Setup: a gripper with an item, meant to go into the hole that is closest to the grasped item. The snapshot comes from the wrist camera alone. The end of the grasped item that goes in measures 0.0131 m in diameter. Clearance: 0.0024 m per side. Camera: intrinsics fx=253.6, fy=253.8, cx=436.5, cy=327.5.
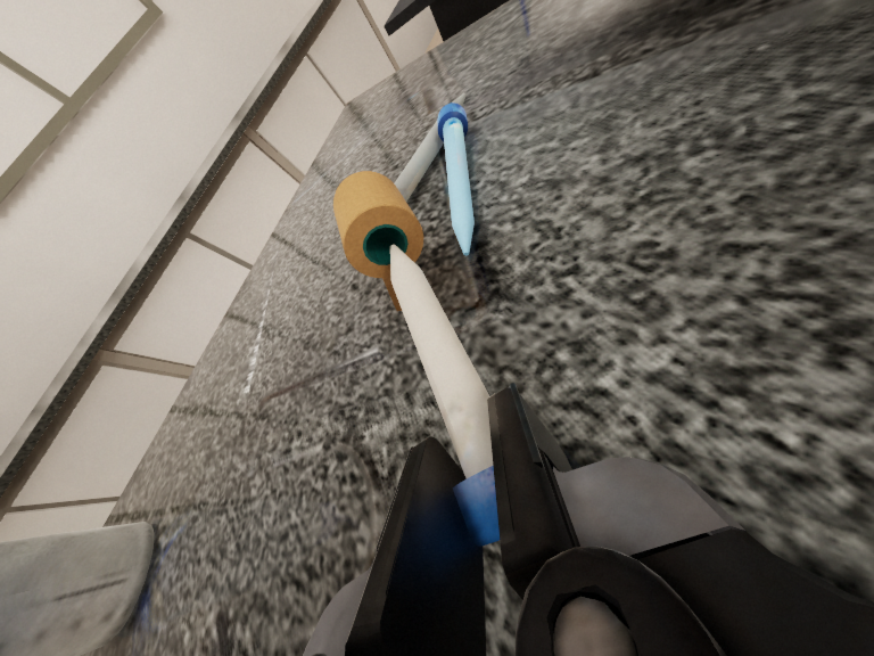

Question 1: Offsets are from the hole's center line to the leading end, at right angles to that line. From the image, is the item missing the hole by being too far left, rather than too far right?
No
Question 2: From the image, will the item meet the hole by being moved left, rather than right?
Yes
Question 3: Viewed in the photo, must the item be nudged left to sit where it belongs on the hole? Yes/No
Yes
